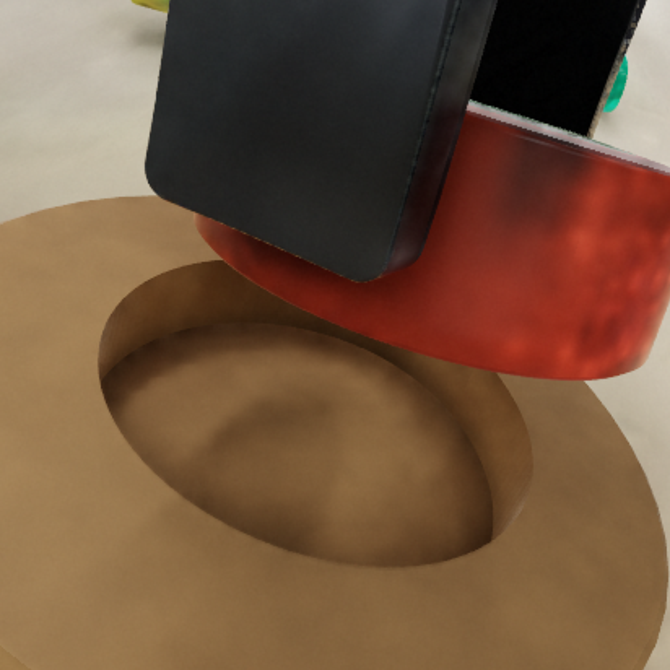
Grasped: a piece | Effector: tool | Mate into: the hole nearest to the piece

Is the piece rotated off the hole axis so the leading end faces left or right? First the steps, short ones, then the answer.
Leading end at (429, 269)
10 mm back along its center line: (456, 187)
If it were straight, that would be at (465, 194)
The difference has a component of 11.0 px left
At about 9.02 px/mm, that's 11.0 / 9.02 = 1.2 mm
Its back end leans asin(1.2 / 10) = 7° that way, so its leading end points right
=> right
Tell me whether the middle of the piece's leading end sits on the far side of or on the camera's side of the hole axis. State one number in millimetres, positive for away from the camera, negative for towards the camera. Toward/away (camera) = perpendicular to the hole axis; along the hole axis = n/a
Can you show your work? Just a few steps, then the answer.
Leading end at (429, 269), hole at (340, 378)
Gap along the axis ≈ 16.7 mm
Pushed straight in, it lands at (378, 378)
Its miss has a component of 15.4 px away from the camera
Scale that way ≈ 4.57 px/mm
Offset = 15.4 / 4.57 = 3.4 mm
=> 3.4
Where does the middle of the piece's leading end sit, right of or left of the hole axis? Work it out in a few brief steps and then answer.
Leading end at (429, 269), hole at (340, 378)
Gap along the axis ≈ 16.7 mm
Pushed straight in, it lands at (378, 378)
Its miss has a component of 35.0 px right
Scale that way ≈ 8.01 px/mm
Offset = 35.0 / 8.01 = 4.4 mm
=> right
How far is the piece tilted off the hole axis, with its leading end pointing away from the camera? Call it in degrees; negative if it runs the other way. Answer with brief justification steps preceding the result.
If it were straight, the piece would be seen about 66° from end-on
It's seen about 75° from end-on
Its back end leans 75 - 66 = 9° away from the camera, so its leading end points towards the camera
=> -9
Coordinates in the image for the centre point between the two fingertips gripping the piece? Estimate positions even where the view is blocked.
(414, 241)
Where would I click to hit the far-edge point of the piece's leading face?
(447, 228)
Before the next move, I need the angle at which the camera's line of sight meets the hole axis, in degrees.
55
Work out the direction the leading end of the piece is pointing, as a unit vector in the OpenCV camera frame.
[-0.30, 0.90, 0.31]
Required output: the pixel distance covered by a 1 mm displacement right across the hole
8.2
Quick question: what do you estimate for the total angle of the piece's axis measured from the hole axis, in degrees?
11
